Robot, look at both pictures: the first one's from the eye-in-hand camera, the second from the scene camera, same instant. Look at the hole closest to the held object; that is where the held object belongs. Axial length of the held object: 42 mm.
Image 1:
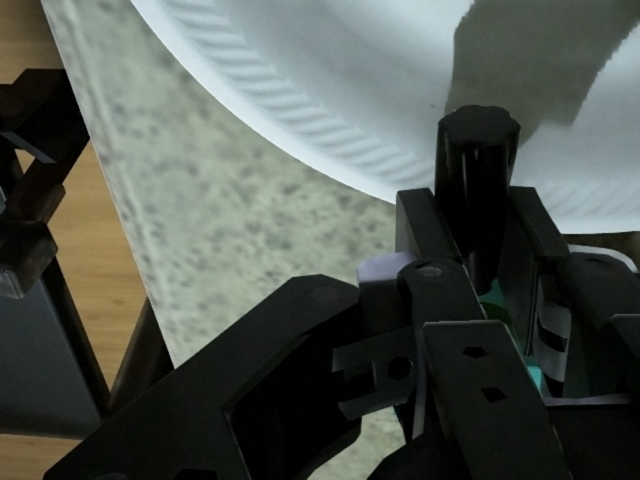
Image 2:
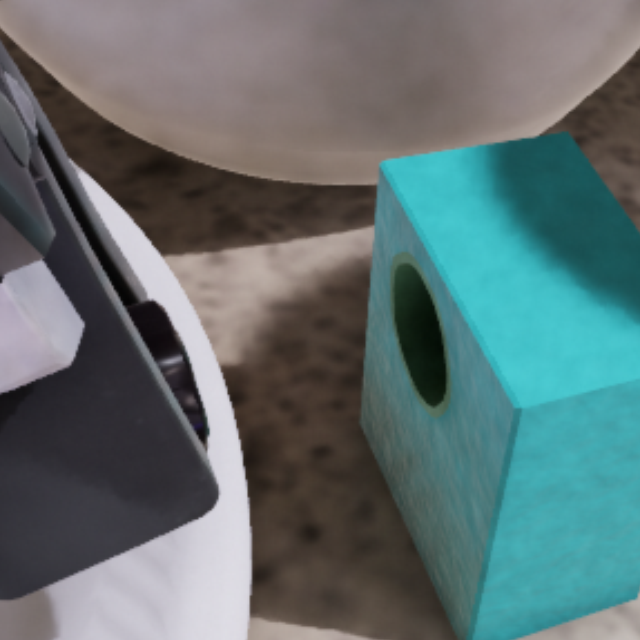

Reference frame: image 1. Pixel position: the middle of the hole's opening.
(485, 325)
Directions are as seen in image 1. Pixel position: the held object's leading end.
(461, 279)
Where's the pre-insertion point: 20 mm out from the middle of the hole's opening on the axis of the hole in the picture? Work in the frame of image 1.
(492, 272)
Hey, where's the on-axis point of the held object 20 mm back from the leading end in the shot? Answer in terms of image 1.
(467, 209)
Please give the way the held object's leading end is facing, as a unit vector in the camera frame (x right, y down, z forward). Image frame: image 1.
[0.05, 0.79, 0.61]
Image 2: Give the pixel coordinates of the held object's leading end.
(191, 377)
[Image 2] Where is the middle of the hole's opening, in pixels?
(418, 334)
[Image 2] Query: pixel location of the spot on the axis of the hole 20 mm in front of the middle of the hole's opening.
(248, 372)
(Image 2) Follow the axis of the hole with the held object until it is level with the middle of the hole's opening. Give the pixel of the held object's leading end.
(454, 319)
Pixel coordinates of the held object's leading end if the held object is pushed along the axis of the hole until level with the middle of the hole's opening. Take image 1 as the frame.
(454, 354)
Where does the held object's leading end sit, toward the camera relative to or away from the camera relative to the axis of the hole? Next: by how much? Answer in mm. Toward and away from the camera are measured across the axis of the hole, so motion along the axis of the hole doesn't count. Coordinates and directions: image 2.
13.6 mm toward
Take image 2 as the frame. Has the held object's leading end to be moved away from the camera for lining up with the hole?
Yes
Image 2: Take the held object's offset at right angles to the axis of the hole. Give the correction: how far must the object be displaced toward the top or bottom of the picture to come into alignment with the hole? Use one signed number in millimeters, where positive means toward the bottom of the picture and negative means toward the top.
+0.8 mm
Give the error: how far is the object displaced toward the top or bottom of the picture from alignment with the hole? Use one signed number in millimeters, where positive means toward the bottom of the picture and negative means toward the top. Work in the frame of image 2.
-0.8 mm
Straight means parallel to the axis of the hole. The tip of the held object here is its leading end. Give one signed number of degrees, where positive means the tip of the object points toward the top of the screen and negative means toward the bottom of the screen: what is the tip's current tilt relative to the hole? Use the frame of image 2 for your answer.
3
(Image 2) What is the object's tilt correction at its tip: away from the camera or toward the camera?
The tip needs 4° away from the camera.
